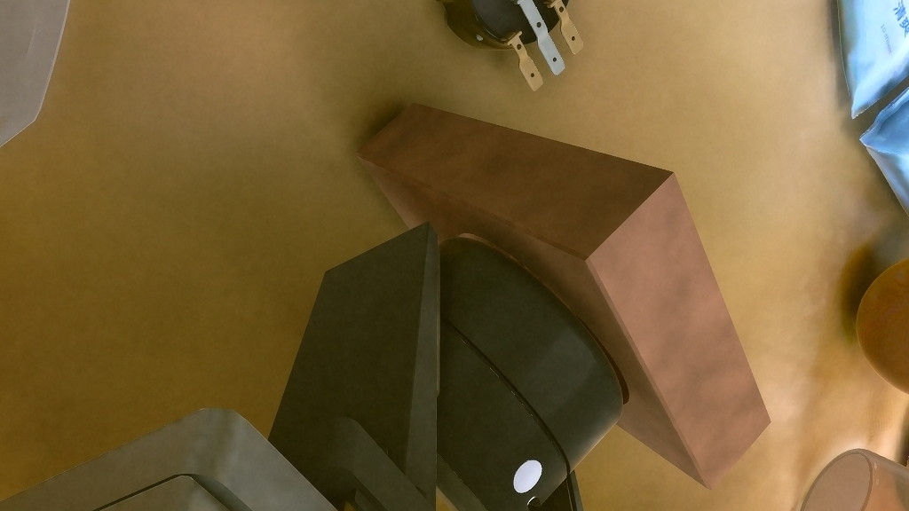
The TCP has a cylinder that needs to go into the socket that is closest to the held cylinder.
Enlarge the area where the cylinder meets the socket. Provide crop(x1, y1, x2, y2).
crop(420, 70, 800, 450)
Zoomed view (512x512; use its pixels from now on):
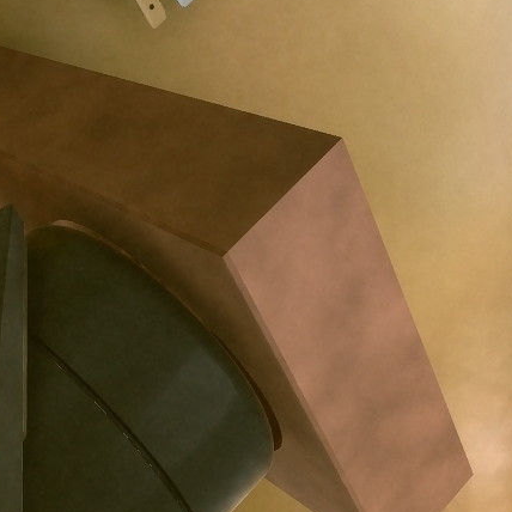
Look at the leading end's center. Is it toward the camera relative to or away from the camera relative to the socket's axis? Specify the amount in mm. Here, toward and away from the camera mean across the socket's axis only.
Toward, 10 mm
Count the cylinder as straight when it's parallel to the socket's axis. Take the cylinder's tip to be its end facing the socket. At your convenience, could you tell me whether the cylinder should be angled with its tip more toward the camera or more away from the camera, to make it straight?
Toward
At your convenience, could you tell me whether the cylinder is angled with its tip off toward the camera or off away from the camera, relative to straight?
Away
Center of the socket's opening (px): (158, 337)
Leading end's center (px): (153, 340)
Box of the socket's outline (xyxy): [49, 220, 281, 450]
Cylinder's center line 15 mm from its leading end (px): (90, 402)
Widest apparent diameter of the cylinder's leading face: 324 px
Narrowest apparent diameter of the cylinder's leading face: 91 px
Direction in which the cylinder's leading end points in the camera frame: [0.71, -0.65, 0.26]
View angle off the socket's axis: 77°
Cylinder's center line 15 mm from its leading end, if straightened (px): (90, 403)
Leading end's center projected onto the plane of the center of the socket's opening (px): (167, 326)
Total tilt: 3°
